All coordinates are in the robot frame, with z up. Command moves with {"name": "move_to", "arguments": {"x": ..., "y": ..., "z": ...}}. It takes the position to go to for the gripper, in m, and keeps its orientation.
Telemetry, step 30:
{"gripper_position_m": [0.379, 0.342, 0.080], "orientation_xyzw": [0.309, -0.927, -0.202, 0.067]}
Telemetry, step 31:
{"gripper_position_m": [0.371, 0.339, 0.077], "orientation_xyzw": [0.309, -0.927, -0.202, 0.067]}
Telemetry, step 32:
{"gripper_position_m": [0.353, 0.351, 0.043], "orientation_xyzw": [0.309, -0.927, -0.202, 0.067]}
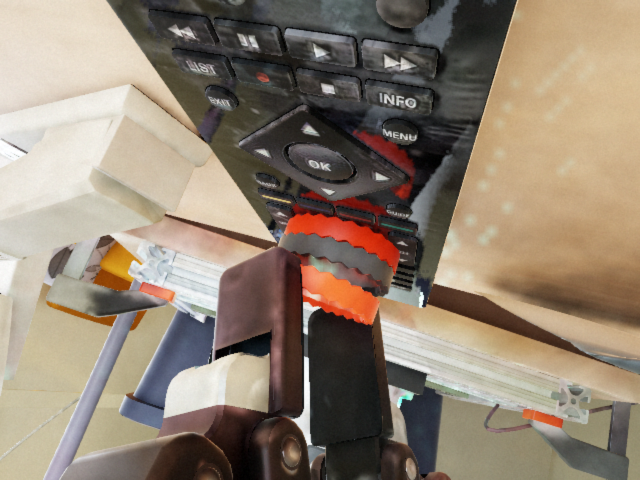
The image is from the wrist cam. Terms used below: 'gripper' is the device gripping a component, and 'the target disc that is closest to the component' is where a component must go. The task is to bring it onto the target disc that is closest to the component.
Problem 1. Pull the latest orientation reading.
[0.309, -0.927, -0.202, 0.067]
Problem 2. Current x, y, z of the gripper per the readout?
[0.353, 0.351, 0.043]
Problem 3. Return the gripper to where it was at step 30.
{"name": "move_to", "arguments": {"x": 0.379, "y": 0.342, "z": 0.080}}
